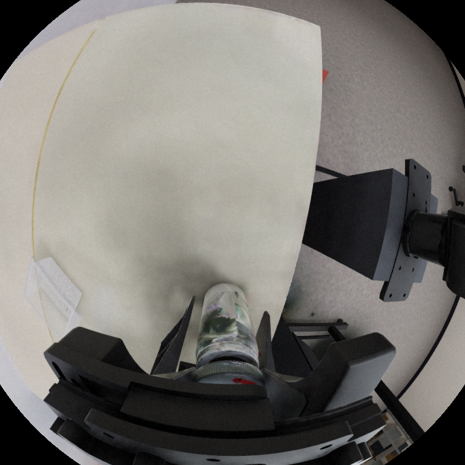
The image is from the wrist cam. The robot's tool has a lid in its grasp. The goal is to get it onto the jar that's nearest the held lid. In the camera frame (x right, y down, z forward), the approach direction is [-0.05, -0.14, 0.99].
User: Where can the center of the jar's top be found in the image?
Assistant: (227, 370)

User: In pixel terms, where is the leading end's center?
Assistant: (227, 381)

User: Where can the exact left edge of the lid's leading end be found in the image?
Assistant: (192, 380)

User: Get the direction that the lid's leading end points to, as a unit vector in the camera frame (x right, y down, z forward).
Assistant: [-0.05, -0.18, 0.98]

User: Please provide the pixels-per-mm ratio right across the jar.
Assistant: 1.4

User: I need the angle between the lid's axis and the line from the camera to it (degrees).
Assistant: 54.7 degrees

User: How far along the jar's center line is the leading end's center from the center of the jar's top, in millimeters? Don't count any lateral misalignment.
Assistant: 3 mm

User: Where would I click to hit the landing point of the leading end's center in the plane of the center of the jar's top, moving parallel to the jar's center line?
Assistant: (227, 378)

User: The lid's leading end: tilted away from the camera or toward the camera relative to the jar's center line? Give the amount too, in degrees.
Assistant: Toward, 1.8 degrees

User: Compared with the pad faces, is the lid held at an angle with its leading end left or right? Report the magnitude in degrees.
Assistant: Can't tell exactly from this view: somewhere between 50.0 degrees left and 16.0 degrees right. I'd look again from closer, or from another side.

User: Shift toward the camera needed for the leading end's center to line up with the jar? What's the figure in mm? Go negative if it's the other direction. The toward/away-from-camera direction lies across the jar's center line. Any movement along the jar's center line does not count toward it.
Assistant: 10

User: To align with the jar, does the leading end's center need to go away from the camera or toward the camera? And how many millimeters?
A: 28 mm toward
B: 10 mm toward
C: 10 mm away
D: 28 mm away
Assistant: B

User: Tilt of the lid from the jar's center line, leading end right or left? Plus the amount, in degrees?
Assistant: Right, 0.4 degrees

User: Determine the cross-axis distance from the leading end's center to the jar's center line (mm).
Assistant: 10 mm
